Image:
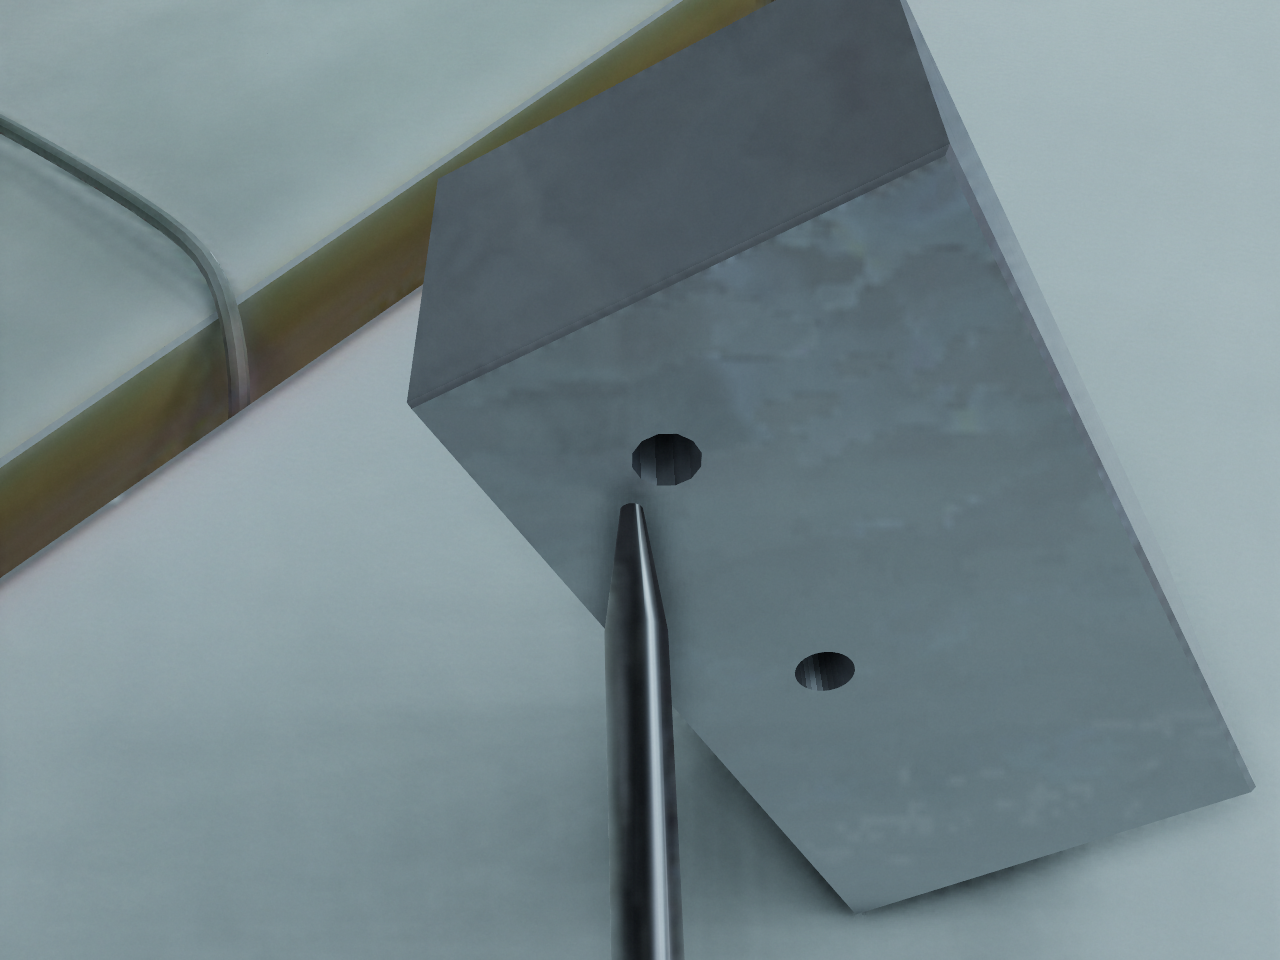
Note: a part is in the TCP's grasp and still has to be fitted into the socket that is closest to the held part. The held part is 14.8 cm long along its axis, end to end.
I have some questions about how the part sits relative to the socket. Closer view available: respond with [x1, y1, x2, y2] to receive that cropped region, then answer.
[450, 400, 970, 920]
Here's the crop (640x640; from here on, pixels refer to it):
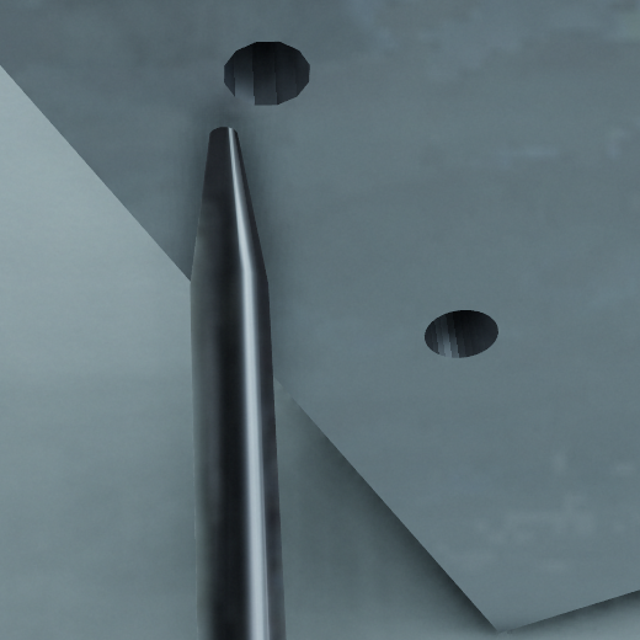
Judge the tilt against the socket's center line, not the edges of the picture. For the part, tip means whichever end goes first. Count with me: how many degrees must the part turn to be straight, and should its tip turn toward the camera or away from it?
11 degrees, away from the camera.
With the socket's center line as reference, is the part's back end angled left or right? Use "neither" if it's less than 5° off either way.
neither
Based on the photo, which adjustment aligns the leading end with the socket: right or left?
Right
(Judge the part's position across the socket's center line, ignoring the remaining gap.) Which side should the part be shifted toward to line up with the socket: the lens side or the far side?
the lens side
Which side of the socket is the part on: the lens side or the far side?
the far side
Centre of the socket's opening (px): x=266, y=74
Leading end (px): x=223, y=135
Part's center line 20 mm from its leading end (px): x=233, y=424
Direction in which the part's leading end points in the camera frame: [-0.03, -0.80, 0.59]
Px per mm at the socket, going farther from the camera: 12.0
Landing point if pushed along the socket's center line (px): x=223, y=120
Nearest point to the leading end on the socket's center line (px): x=267, y=88
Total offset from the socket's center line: 4.7 mm
